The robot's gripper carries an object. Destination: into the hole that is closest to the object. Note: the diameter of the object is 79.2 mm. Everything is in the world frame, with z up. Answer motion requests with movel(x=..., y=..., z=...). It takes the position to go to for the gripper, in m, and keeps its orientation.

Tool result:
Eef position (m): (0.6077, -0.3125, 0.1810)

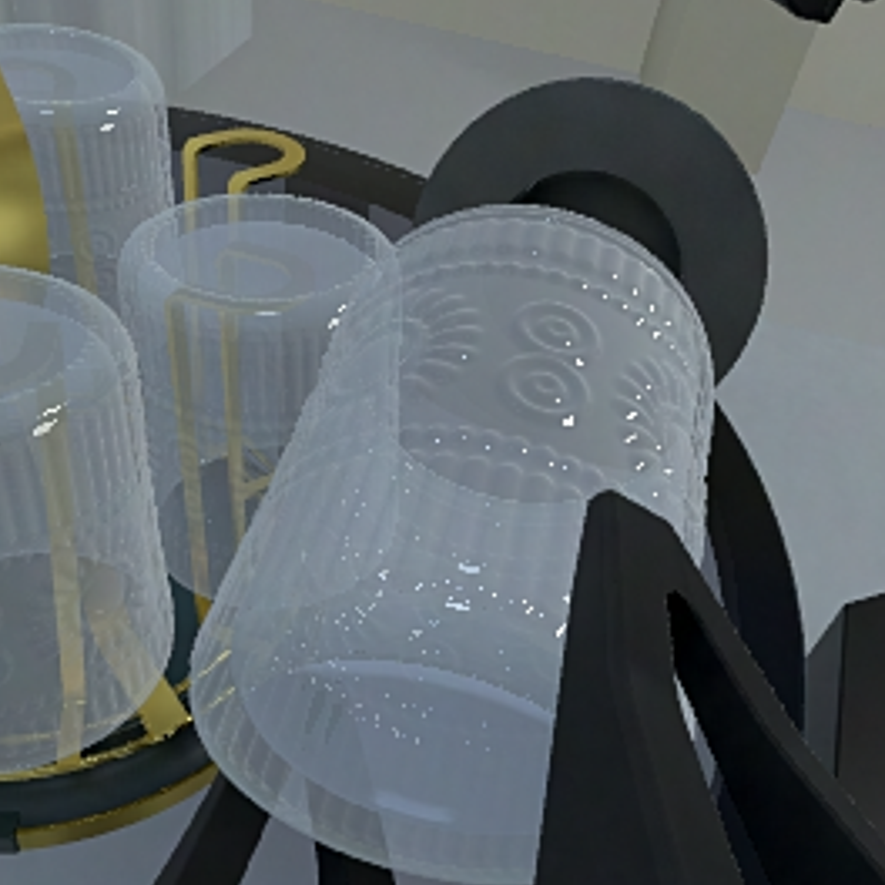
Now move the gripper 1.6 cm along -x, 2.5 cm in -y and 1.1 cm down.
movel(x=0.5917, y=-0.3375, z=0.1700)
